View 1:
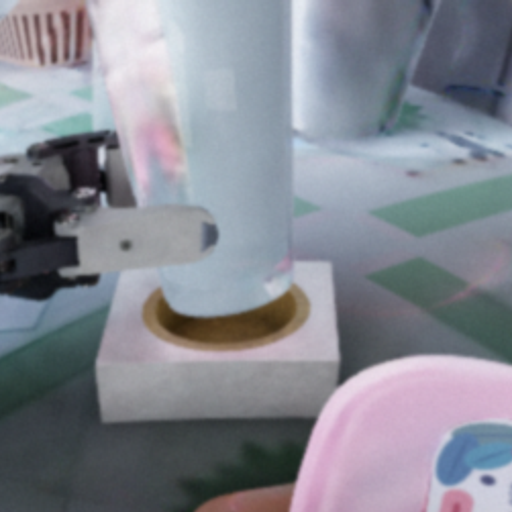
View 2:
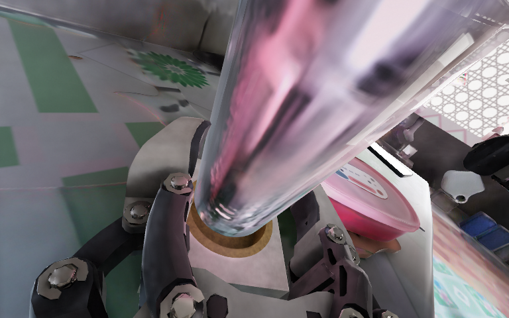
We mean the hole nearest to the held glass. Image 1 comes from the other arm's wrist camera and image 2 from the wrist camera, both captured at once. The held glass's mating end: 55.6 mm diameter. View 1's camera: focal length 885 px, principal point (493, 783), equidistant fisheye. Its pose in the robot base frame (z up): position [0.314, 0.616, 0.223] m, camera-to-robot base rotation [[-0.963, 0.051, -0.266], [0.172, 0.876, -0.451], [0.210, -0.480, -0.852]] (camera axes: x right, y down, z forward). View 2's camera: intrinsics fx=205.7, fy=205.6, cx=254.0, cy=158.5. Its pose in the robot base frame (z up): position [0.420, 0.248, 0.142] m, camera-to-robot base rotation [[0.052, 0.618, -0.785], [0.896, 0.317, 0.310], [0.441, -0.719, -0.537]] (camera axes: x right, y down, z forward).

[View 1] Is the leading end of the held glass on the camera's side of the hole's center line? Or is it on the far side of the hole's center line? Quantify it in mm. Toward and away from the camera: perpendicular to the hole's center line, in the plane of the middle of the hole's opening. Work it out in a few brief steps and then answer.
View 1: leading end at (230, 288), hole at (226, 306)
View 2: leading end at (231, 201), hole at (230, 209)
Let g be the gap along the axis, d the offset away from view 1's camera, and s the offset to the right in view 1
s ≈ 1.6 mm
In view 1 it looks 7.3 mm out along the axis: 0.86 g + 0.51 d = 7.3
In view 2 it looks -2.9 mm across the axis (right is positive): -0.9 d - 0.44 s = -2.9
Solving: g = 7.0 mm, d = 2.4 mm
Answer: 2.4 mm to the far side
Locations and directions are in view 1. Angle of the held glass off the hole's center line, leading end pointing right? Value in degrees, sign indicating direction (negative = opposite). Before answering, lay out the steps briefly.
Leading end at (230, 288)
50 mm back along its center line: (213, 177)
If it were straight, that would be at (235, 178)
The difference has a component of 22.4 px left
At about 2.68 px/mm, that's 22.4 / 2.68 = 8.4 mm
Its rear end leans asin(8.4 / 50) = 10° that way, so its leading end points right
Answer: 10
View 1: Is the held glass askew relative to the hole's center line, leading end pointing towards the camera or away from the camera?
towards
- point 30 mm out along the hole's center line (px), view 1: (228, 242)
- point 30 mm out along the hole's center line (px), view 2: (248, 182)
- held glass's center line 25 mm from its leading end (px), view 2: (243, 182)
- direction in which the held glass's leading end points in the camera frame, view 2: [-0.39, 0.62, 0.68]
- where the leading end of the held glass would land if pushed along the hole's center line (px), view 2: (227, 207)
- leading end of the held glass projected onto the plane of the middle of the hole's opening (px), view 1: (230, 303)
